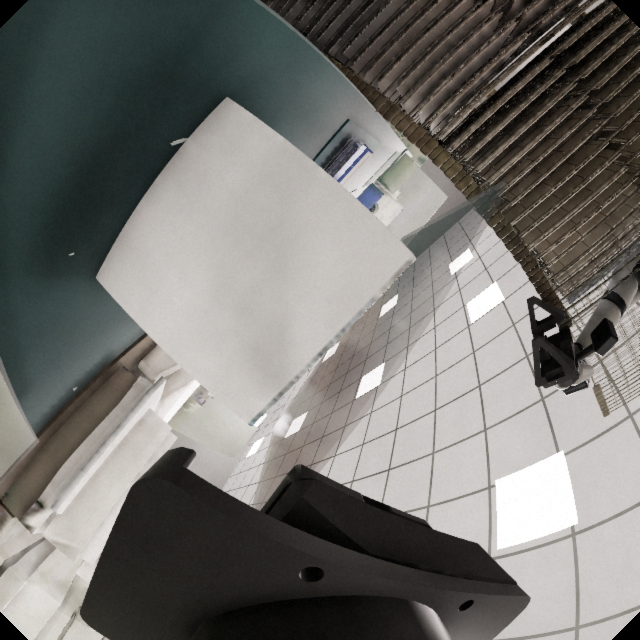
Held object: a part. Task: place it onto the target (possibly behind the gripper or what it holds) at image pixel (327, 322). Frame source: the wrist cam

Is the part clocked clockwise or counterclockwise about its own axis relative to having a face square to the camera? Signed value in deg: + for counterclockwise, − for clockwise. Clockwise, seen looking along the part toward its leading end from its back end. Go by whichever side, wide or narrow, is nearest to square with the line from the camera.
7
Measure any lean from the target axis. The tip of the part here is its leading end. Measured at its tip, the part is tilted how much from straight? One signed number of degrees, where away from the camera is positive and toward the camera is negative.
+4°
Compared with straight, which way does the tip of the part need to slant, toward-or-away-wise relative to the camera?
Toward the camera
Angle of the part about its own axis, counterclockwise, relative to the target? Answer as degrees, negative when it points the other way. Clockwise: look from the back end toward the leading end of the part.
-7
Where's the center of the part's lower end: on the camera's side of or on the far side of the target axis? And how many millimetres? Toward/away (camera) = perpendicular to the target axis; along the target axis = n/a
Unclear from this view: somewhere between 17 mm to the camera's side and 2 mm to the far side. I'd look again from closer, or from another side.
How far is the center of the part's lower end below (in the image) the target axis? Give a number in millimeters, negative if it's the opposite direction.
8
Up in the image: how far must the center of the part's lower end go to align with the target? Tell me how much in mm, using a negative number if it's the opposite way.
8
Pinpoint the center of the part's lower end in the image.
[346, 354]
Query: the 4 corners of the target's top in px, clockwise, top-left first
[374, 255], [418, 257], [249, 429], [281, 354]
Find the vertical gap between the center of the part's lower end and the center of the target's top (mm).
24 mm
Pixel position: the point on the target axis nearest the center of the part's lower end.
[351, 344]
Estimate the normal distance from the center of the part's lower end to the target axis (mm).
12 mm
